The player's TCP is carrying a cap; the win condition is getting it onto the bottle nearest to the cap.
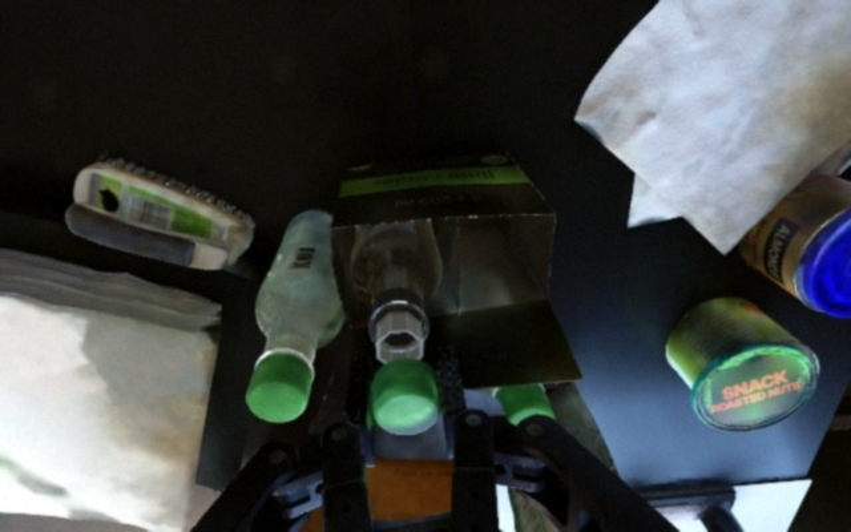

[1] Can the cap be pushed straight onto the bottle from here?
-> No. Swing the cap's back end 6 deg to the near side, pivoting on its leading end. Move the cap 1.6 mm left and 9.2 mm to the near side. Then slide it straight on.
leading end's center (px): (405,381)
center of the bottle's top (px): (399,349)
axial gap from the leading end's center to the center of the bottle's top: 8.6 mm
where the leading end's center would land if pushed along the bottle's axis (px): (404,367)
